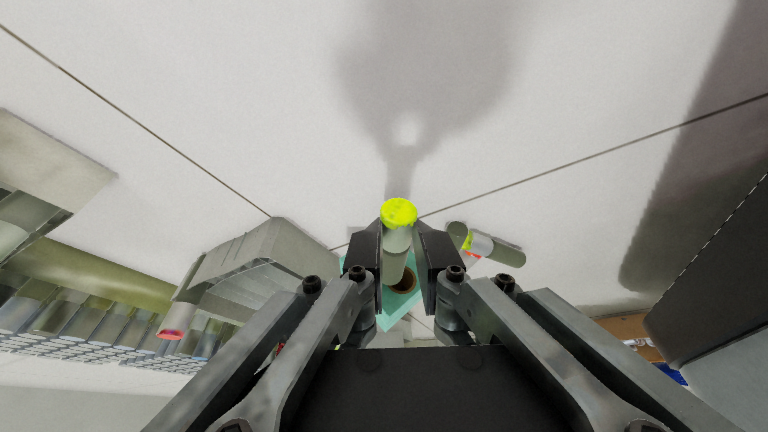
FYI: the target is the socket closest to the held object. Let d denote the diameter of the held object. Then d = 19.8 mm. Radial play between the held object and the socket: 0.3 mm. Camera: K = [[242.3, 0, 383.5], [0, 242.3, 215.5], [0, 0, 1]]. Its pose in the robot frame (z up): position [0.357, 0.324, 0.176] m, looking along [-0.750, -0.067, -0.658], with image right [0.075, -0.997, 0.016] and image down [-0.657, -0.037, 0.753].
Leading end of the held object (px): x=389, y=273
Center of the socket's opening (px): x=401, y=278
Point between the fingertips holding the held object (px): x=396, y=220
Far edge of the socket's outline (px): x=403, y=267
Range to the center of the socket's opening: 20.2 cm
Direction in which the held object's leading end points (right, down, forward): [-0.04, 0.61, 0.79]
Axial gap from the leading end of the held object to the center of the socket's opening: 10.2 mm
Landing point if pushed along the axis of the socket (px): x=388, y=280
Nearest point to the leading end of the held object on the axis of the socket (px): x=402, y=272
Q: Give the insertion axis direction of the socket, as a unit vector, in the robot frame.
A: [-1.00, 0.00, 0.00]
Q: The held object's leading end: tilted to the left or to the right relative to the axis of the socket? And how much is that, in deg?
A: 1° right
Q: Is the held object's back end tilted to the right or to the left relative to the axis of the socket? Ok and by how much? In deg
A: 1° left
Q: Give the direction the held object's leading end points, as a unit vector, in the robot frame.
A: [-1.00, -0.03, -0.07]
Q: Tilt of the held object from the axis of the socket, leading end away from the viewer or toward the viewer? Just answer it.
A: Away
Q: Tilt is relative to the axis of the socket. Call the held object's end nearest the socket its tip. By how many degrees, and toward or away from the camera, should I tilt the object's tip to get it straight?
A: 4 degrees, toward the camera.
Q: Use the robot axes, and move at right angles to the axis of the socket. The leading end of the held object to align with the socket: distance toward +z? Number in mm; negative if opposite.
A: -1.2
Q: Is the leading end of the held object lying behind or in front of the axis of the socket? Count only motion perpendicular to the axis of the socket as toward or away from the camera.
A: In front
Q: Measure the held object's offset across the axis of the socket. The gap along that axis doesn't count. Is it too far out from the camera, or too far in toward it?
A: Too far in toward the camera, 3.7 mm.
